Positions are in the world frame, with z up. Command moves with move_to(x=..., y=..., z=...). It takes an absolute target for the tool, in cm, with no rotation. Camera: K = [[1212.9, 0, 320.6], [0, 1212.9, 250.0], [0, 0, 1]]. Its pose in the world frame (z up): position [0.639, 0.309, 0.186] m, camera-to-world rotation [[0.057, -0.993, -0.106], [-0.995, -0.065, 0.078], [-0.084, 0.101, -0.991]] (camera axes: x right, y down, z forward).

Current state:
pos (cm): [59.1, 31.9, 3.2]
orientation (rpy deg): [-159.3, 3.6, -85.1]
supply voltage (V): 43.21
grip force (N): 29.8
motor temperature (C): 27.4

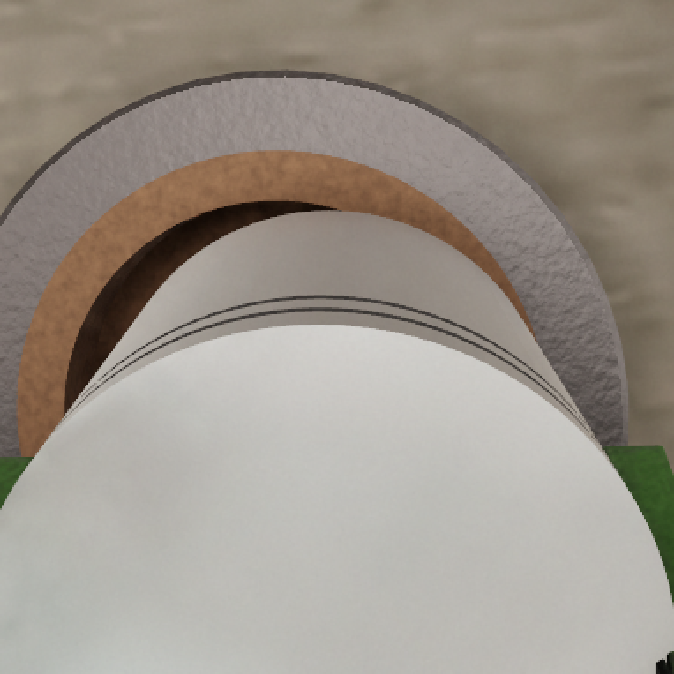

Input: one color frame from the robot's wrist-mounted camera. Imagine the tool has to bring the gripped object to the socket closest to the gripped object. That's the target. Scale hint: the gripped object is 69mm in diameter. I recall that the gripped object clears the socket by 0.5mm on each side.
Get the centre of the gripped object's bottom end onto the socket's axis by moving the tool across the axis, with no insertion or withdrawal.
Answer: move_to(x=59.1, y=32.8, z=3.2)
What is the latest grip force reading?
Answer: 29.8 N
